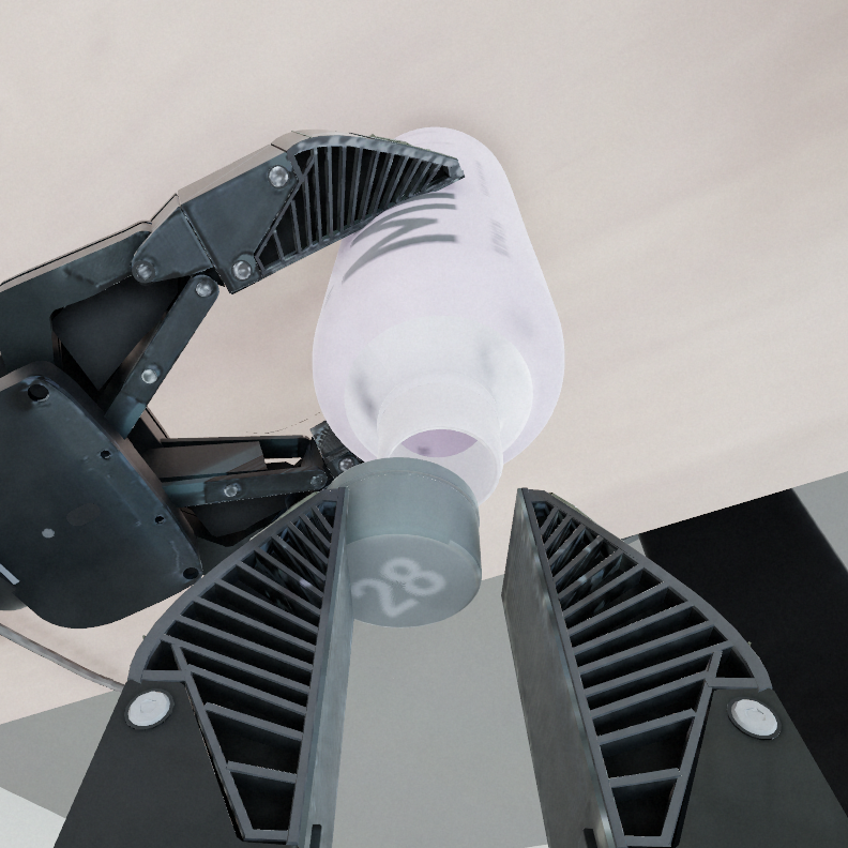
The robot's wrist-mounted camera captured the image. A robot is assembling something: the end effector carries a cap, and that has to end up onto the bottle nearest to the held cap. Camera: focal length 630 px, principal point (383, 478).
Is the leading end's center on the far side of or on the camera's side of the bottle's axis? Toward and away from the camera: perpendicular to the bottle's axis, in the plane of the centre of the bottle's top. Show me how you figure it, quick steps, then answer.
Leading end at (399, 513), bottle at (439, 473)
Gap along the axis ≈ 7.6 mm
Pushed straight on, it lands at (400, 487)
Its miss has a component of 14.0 px away from the camera
Scale that way ≈ 3.78 px/mm
Offset = 14.0 / 3.78 = 3.7 mm
Answer: far side
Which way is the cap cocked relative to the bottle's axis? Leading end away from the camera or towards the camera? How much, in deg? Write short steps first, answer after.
Leading end at (399, 513)
10 mm back along its center line: (398, 553)
If it were straight, that would be at (397, 550)
The difference has a component of 3.1 px away from the camera
At about 3.77 px/mm, that's 3.1 / 3.77 = 0.8 mm
Its tail end leans asin(0.8 / 10) = 5° that way, so its leading end points towards the camera
Answer: towards, 5°
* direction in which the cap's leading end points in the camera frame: [0.03, -0.71, 0.71]
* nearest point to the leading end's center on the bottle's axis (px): (440, 499)
